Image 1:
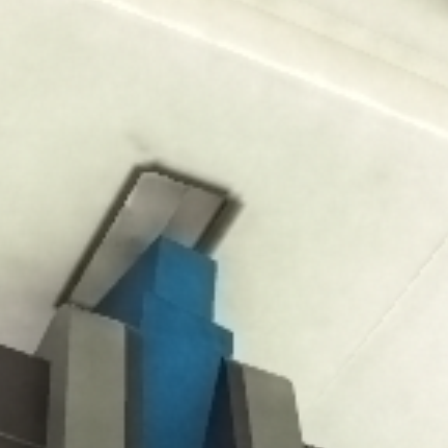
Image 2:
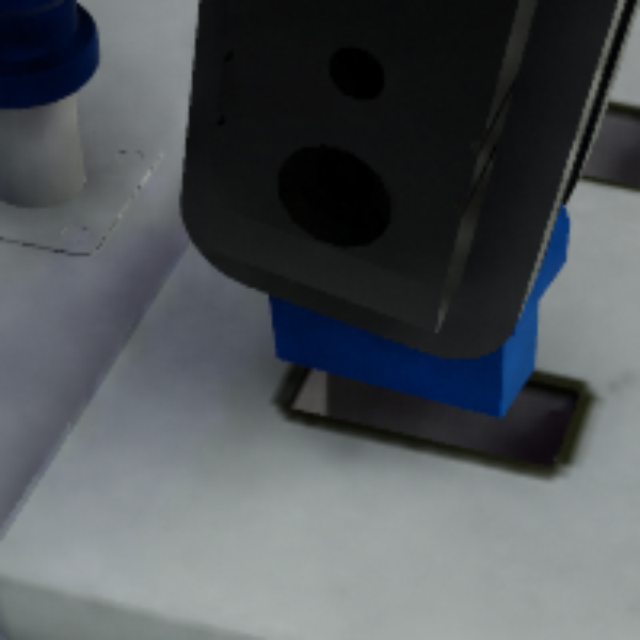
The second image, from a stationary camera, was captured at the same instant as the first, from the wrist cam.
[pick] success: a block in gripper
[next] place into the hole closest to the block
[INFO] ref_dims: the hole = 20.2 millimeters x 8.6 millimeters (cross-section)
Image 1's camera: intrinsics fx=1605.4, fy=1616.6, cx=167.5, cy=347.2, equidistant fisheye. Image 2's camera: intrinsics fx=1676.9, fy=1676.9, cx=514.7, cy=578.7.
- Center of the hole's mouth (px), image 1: (143, 256)
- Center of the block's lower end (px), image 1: (141, 298)
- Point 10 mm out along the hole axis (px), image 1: (139, 333)
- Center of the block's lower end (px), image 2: (405, 362)
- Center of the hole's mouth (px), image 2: (434, 397)
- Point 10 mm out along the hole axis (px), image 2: (439, 292)
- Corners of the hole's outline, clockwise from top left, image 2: (322, 333), (579, 389), (553, 466), (286, 405)
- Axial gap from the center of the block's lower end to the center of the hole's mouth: 3.5 mm
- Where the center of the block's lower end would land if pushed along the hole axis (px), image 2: (404, 398)
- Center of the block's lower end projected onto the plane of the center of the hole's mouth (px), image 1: (142, 272)

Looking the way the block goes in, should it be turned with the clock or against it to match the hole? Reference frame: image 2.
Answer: Against it

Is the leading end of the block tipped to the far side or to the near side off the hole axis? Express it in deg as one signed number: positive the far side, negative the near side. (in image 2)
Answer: -2

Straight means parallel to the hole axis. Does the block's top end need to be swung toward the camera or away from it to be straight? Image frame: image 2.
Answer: The top end needs to be swung toward the camera.

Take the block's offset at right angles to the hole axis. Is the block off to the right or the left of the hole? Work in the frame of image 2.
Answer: It's off to the left.

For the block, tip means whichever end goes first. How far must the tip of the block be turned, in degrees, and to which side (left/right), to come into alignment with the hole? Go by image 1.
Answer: 3 degrees, left

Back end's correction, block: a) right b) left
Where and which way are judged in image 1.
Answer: a
